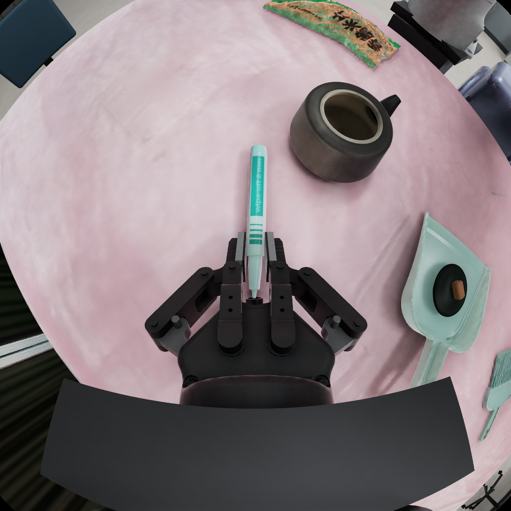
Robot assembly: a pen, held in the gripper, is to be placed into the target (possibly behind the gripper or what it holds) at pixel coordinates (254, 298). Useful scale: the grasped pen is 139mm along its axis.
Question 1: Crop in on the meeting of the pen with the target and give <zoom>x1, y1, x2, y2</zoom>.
<zoom>200, 240, 300, 340</zoom>
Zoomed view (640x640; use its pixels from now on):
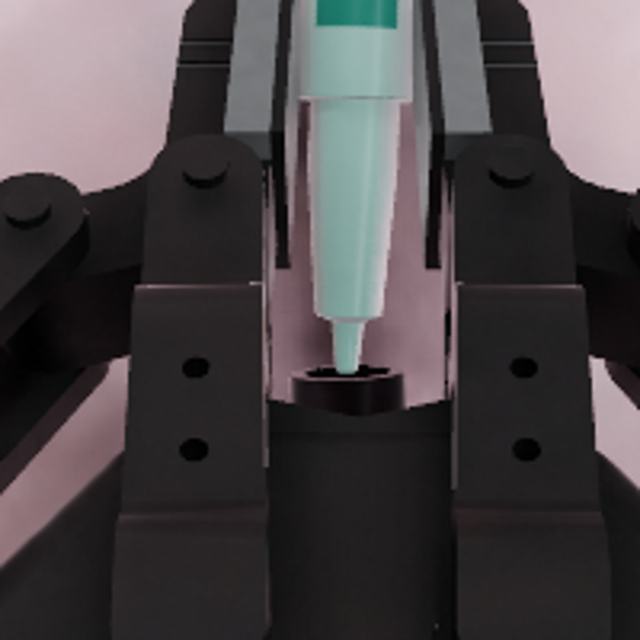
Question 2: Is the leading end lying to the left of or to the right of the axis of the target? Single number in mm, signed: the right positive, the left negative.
-0.2
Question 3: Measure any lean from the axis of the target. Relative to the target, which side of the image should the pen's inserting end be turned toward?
Right
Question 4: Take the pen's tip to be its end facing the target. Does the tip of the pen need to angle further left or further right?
Further right
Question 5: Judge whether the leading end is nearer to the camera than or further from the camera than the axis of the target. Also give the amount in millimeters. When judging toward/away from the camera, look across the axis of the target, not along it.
Unclear from this view: probably between 17.0 mm nearer and 3.0 mm nearer. I'd look again from closer, or from another side.
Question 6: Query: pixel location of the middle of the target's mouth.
[347, 372]
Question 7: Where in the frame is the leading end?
[346, 373]
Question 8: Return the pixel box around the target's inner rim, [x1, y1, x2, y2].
[303, 366, 390, 378]
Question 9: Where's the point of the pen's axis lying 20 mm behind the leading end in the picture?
[350, 225]
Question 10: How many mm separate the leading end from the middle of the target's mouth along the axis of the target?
0.9 mm
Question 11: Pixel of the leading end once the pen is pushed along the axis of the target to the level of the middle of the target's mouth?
[346, 379]
